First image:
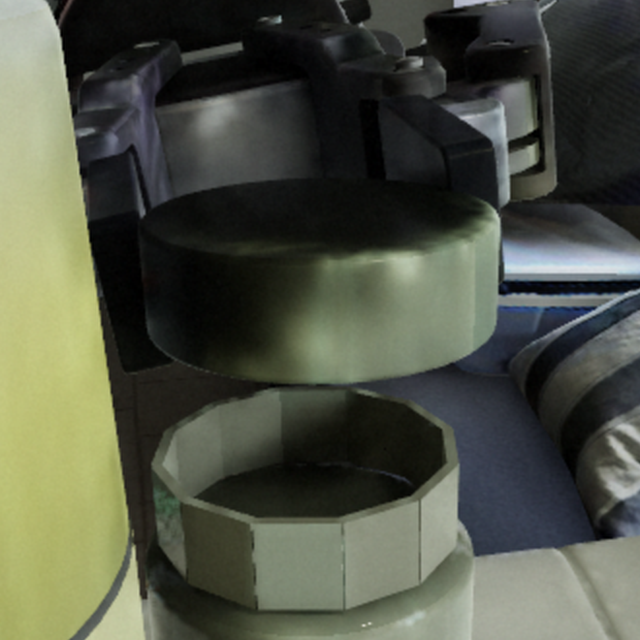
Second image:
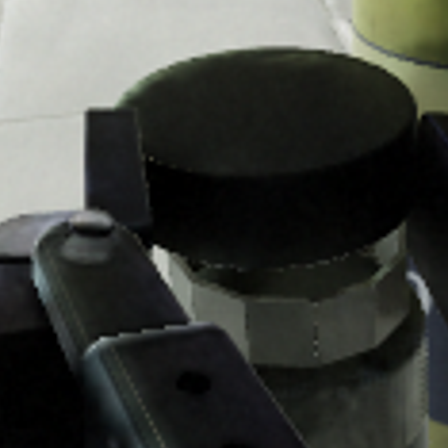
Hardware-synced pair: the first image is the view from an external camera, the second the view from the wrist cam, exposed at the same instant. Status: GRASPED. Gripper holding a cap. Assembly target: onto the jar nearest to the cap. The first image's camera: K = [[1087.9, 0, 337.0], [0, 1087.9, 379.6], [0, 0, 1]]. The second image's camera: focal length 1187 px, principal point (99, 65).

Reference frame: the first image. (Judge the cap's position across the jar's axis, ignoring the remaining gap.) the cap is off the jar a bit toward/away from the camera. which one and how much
away, 9 mm
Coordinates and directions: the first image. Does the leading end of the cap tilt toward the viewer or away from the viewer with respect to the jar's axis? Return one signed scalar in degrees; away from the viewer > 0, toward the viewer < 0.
-1
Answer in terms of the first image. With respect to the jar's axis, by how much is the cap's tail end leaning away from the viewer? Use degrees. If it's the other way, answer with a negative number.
1
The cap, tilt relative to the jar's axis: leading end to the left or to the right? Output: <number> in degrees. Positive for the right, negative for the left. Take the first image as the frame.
0
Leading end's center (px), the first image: (321, 322)
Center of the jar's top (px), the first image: (304, 446)
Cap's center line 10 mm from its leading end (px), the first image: (319, 246)
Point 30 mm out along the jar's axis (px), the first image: (296, 212)
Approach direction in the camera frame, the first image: [0.02, 0.92, 0.40]
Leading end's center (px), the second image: (265, 190)
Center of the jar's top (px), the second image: (287, 235)
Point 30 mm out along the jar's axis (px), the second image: (277, 63)
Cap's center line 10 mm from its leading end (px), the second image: (261, 130)
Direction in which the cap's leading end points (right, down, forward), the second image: [0.12, 0.91, 0.40]
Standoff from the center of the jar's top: 13 mm
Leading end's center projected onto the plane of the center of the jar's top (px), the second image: (270, 266)
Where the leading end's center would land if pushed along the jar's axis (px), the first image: (324, 416)
